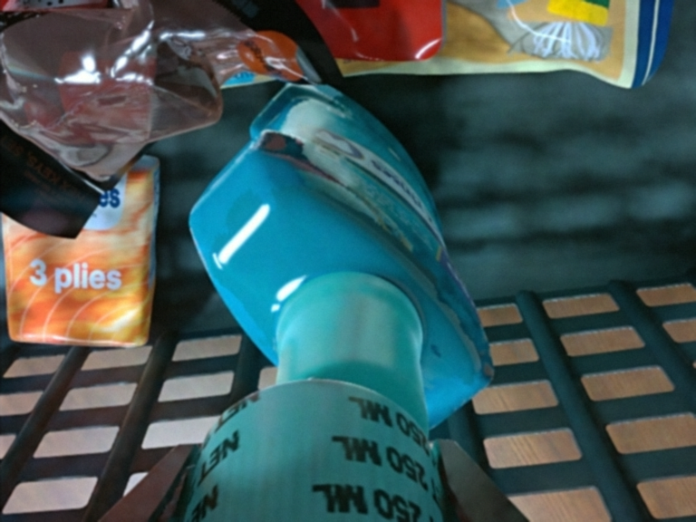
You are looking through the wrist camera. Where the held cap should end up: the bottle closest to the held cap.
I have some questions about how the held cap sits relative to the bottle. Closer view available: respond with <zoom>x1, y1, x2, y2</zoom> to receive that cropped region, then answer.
<zoom>170, 112, 580, 522</zoom>
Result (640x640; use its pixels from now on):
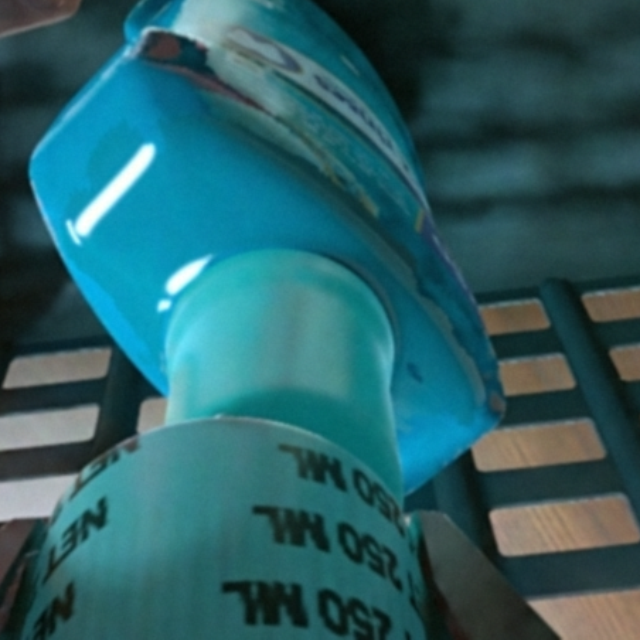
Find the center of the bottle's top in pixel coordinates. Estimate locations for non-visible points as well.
(279, 505)
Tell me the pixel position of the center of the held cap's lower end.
(229, 555)
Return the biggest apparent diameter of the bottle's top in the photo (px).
250
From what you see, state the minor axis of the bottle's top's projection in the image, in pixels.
203
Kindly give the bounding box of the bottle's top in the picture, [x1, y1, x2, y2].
[154, 398, 404, 602]
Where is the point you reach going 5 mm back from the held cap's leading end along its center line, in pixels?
(227, 597)
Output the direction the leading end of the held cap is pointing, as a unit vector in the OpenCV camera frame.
[-0.02, -0.45, 0.89]
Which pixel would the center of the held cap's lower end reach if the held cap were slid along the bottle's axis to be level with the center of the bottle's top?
(231, 515)
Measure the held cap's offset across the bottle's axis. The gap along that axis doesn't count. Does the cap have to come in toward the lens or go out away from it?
in
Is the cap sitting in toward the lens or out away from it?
out
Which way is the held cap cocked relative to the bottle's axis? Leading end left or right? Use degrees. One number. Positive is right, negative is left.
-1
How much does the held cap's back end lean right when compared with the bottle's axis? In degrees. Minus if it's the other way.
+1
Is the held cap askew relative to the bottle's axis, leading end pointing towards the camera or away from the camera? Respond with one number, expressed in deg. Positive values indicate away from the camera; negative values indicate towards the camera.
-4
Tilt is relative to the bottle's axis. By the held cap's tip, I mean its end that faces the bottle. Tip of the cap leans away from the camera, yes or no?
No
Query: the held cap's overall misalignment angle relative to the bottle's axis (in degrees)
4
